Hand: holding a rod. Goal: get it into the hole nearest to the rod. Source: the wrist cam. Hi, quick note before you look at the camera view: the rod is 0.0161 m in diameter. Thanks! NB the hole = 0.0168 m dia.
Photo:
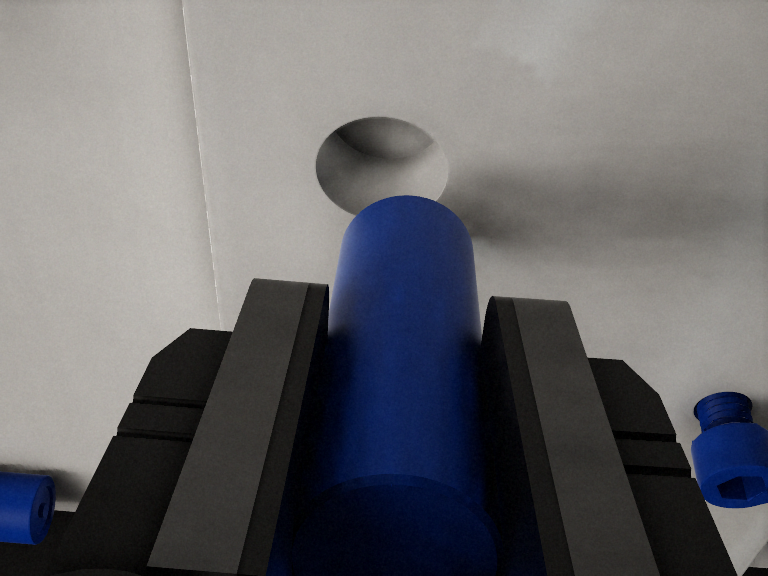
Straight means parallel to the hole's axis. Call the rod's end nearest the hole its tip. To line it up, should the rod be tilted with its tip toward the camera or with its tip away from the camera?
Tilt it 16.8° with its tip toward the camera.

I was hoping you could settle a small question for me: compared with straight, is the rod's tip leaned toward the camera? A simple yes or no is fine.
No

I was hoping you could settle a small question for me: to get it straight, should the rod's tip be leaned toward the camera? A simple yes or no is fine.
Yes

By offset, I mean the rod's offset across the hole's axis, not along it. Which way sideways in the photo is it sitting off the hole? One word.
right

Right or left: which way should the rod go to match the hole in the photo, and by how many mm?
Left, 3.9 mm

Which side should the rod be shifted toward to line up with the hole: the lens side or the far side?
the lens side

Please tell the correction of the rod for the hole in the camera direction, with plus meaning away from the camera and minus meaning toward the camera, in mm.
-2.8 mm
